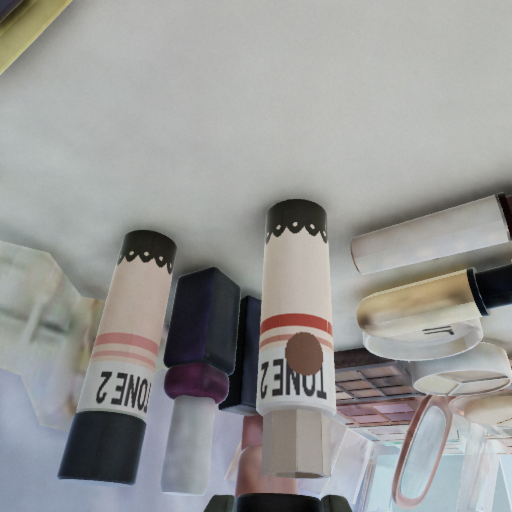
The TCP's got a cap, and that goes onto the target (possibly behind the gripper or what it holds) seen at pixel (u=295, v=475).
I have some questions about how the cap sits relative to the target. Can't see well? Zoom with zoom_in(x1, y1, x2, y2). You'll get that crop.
zoom_in(200, 352, 360, 512)
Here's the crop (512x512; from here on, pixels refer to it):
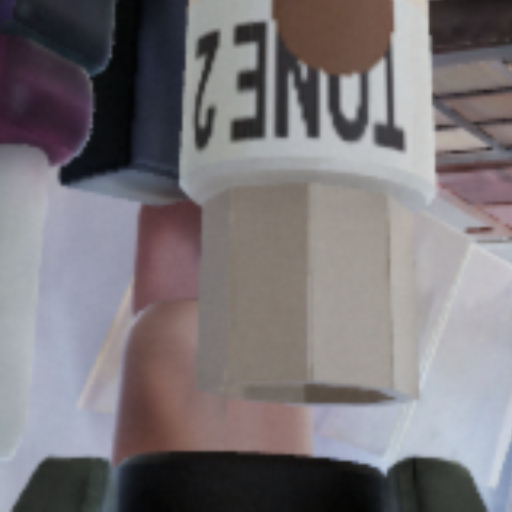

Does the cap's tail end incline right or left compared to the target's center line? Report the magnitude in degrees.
1° right

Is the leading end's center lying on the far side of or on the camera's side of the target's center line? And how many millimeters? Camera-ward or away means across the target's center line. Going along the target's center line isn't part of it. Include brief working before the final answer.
Leading end at (252, 466), target at (307, 394)
Gap along the axis ≈ 4.0 mm
Pushed straight on, it lands at (253, 403)
Its miss has a component of 11.0 px away from the camera
Scale that way ≈ 1.51 px/mm
Offset = 11.0 / 1.51 = 7.3 mm
Answer: 7.3 mm to the far side

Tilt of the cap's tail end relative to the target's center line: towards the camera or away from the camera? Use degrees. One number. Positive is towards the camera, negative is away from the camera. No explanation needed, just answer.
+2
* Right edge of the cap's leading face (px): (391, 471)
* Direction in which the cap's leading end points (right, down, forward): [0.04, -0.82, 0.57]
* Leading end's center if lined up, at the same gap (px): (306, 462)
